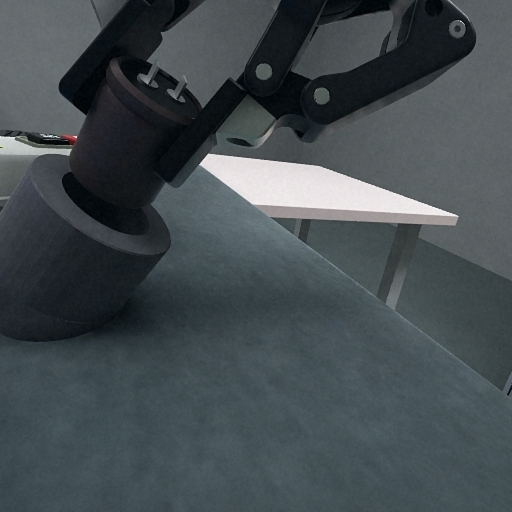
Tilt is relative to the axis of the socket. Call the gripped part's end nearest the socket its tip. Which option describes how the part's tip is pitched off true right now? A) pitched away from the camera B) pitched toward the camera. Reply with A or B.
A
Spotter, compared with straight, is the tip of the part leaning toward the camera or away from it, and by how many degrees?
Away from the camera, 12°
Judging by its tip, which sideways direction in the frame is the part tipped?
Right
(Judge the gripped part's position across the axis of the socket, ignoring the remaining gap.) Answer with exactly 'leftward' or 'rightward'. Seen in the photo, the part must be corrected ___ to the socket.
rightward
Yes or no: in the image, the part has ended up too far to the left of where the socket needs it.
Yes
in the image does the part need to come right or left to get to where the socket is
right
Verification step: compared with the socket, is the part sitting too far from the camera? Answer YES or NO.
YES
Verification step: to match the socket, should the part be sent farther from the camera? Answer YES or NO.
NO
